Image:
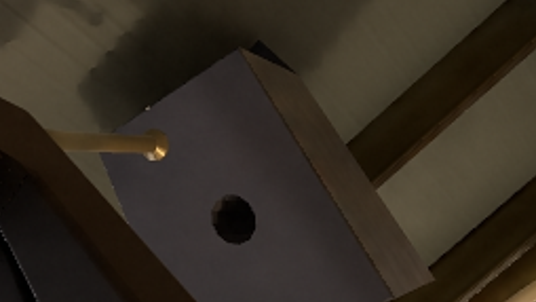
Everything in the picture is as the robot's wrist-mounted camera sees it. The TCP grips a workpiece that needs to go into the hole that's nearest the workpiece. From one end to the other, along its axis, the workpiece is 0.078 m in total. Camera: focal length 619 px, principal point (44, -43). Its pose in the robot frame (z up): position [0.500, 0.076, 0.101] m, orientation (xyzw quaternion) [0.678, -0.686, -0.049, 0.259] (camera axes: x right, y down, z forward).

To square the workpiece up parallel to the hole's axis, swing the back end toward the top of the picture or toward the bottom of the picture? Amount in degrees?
3° up
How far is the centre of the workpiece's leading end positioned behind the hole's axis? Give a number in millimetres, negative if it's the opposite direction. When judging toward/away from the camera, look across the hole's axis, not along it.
7.8
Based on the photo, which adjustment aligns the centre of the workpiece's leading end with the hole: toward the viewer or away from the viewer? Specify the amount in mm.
7.8 mm toward
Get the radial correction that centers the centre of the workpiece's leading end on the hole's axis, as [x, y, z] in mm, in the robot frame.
[-3.8, -2.2, 11.9]
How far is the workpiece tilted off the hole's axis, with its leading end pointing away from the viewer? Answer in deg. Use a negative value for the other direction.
-1
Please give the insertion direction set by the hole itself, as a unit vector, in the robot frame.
[-0.54, -0.78, -0.32]
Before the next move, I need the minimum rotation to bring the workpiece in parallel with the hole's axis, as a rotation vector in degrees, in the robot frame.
[-1, 2, -3]
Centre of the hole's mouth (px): (233, 219)
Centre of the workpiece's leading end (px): (157, 144)
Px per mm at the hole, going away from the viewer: 6.3
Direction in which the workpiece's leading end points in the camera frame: [0.64, 0.24, 0.73]
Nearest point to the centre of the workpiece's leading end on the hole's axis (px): (205, 219)
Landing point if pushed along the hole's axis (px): (186, 149)
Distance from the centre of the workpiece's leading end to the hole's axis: 12.7 mm
